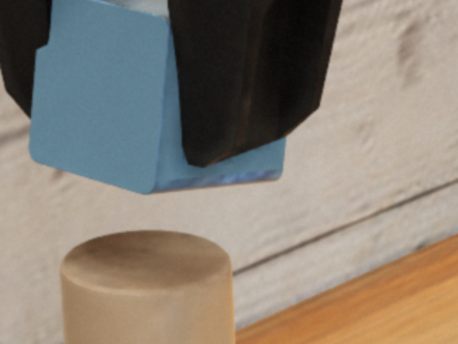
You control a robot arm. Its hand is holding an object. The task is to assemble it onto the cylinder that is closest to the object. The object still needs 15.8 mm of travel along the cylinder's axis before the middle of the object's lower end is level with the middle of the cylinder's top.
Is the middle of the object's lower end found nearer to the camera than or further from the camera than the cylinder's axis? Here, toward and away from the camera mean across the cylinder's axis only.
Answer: Nearer
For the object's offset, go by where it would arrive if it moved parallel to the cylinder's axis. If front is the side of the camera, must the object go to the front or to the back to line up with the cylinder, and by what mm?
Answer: To the back, 1.9 mm.
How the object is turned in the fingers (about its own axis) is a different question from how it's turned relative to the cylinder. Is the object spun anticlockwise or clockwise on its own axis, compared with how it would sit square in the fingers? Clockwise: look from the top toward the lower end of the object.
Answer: Clockwise
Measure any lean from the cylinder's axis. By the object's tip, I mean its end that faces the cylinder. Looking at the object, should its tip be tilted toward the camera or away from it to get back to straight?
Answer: away
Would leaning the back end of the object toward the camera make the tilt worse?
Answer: No
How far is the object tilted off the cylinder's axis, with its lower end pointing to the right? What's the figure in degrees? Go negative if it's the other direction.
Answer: -7
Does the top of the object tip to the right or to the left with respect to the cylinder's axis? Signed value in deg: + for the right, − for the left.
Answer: 7
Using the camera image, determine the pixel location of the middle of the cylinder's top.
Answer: (144, 257)
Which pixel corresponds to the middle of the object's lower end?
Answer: (154, 172)
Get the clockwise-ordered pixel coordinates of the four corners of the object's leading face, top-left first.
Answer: (27, 160), (155, 148), (281, 184), (152, 197)
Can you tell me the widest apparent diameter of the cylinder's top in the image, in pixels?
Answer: 171
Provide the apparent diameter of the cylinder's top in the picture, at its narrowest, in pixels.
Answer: 63
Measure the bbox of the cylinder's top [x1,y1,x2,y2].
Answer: [59, 227, 230, 290]
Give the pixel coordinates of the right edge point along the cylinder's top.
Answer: (230, 254)
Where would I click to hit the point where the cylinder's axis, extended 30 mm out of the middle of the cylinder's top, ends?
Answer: (138, 86)
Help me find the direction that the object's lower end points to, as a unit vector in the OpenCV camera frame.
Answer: [-0.07, 0.98, 0.20]
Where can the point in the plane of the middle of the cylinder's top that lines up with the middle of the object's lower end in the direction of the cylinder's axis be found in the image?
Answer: (157, 261)
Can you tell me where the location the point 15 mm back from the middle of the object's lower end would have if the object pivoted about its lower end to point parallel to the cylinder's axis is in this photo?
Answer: (150, 85)
